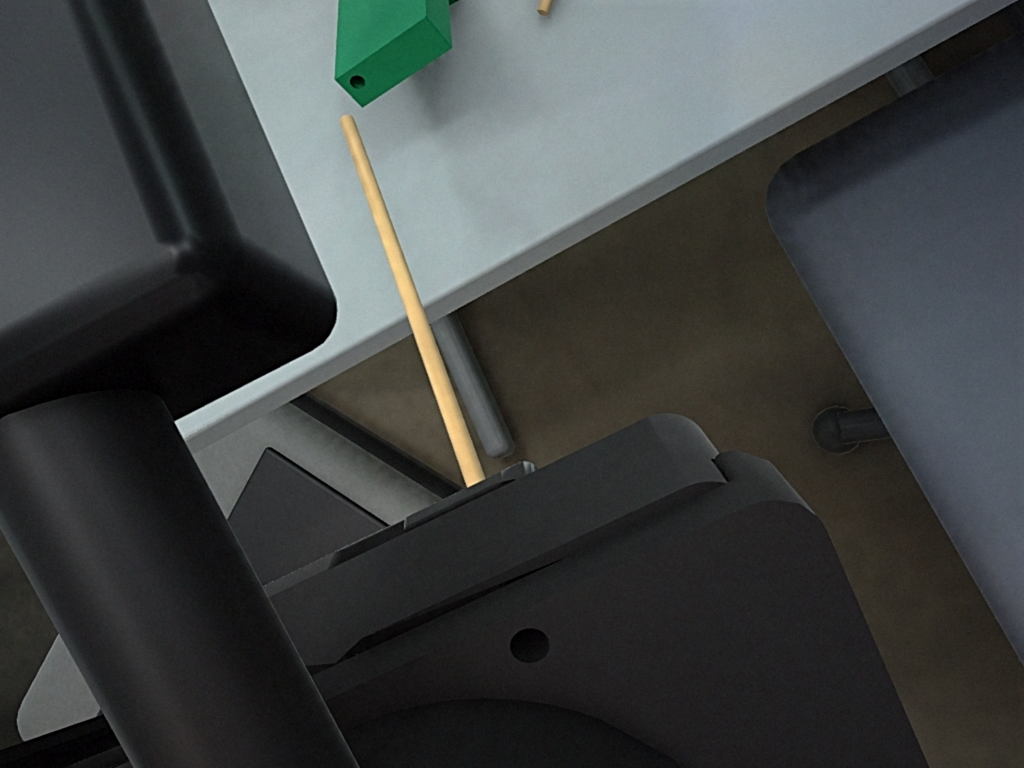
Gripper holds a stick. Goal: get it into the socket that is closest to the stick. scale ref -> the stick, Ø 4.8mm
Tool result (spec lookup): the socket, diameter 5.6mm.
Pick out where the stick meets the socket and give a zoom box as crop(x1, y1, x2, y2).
crop(240, 0, 450, 210)
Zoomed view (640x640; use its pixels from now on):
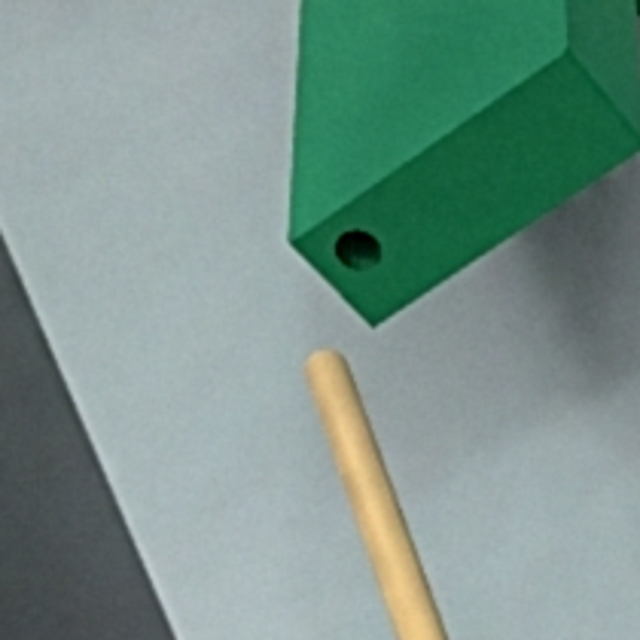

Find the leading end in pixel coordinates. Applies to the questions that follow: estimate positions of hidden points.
(325, 366)

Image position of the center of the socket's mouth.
(358, 250)

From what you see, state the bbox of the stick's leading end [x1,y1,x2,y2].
[304, 347, 347, 384]

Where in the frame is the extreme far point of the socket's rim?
(357, 270)

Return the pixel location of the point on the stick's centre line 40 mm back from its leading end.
(412, 609)

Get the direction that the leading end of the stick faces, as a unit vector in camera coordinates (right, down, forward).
[-0.33, -0.78, 0.53]

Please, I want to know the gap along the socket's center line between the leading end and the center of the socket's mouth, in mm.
32.3 mm

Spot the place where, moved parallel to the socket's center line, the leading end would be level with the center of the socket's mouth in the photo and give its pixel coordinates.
(332, 189)

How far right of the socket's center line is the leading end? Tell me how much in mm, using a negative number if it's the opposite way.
-3.2

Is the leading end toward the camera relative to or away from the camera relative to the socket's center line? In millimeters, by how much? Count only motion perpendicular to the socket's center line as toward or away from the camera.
Toward, 7.8 mm

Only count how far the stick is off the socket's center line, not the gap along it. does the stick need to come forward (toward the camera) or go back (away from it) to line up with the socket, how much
back, 7.8 mm

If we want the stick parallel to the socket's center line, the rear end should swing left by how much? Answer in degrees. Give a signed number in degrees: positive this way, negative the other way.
13.6

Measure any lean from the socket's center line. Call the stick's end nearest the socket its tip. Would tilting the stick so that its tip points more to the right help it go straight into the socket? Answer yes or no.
yes
